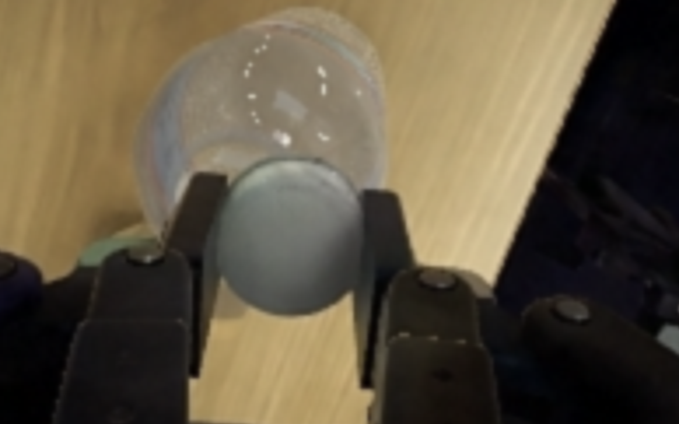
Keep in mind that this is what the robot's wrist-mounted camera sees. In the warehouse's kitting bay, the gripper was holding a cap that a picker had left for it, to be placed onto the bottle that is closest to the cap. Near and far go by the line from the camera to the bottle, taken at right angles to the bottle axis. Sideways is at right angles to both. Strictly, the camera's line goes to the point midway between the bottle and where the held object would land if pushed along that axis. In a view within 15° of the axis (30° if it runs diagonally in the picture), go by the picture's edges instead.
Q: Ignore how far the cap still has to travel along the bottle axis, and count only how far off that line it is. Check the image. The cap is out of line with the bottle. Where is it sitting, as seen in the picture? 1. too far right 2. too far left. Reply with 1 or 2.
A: 1
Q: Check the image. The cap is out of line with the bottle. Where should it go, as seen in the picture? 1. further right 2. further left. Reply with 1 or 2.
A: 2
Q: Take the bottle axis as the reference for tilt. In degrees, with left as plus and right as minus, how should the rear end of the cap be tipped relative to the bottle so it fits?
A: +5°
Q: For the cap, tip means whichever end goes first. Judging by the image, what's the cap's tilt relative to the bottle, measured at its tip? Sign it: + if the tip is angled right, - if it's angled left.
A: -5°
